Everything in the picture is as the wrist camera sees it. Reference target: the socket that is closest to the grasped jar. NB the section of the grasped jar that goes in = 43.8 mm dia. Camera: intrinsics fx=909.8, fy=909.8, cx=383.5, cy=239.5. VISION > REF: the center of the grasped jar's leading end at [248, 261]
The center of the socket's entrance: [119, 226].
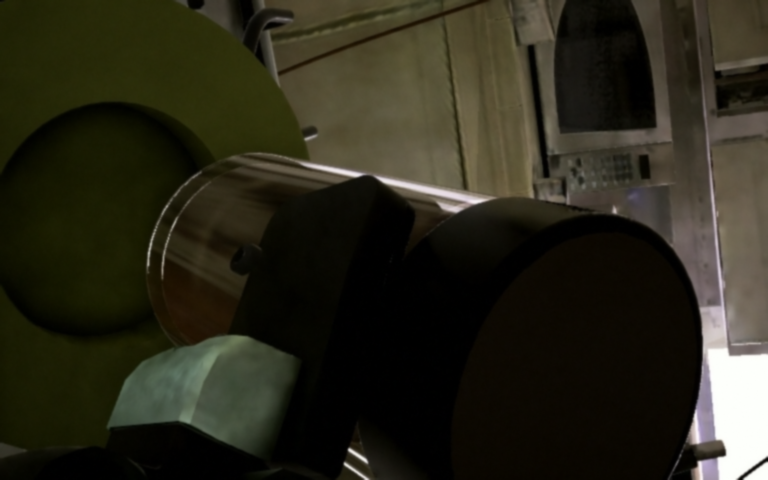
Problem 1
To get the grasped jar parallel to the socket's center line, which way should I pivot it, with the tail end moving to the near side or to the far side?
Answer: far side
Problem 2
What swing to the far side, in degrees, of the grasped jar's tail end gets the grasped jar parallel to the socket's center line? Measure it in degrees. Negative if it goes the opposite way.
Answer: 2
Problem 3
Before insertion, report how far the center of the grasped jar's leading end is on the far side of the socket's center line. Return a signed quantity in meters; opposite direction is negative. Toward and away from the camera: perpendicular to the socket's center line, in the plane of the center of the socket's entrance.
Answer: 0.0224
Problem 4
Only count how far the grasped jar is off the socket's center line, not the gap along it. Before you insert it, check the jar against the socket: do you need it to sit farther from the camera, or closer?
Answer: Closer
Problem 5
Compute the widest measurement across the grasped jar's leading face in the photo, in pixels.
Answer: 216 px
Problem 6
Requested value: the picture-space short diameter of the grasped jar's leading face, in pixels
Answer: 192 px
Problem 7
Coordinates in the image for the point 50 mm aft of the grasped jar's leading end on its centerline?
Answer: [389, 319]
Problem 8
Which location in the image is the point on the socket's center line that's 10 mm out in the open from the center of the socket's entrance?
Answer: [139, 233]
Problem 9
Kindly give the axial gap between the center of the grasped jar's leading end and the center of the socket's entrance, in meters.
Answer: 0.0130 m
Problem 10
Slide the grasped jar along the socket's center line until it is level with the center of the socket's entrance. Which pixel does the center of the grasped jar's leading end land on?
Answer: [219, 252]
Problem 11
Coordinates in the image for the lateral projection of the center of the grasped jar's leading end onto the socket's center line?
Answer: [145, 235]
